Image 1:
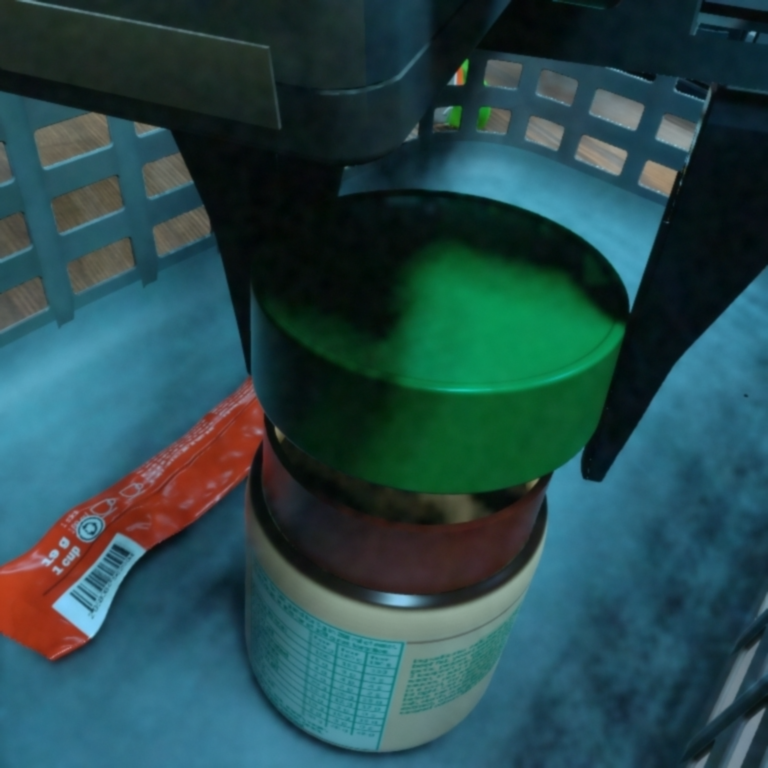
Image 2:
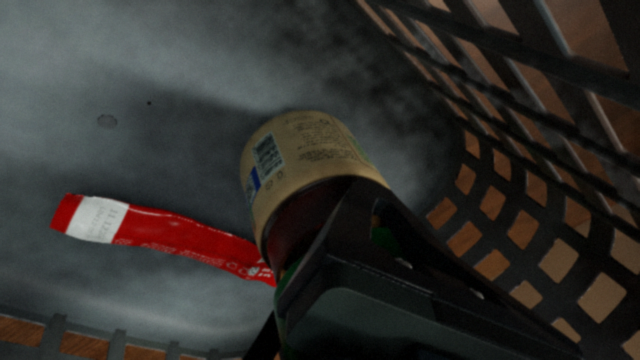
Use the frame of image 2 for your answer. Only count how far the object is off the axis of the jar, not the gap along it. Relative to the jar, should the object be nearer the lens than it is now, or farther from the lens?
Farther

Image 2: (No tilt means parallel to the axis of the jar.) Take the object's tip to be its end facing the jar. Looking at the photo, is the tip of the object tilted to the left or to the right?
To the right.
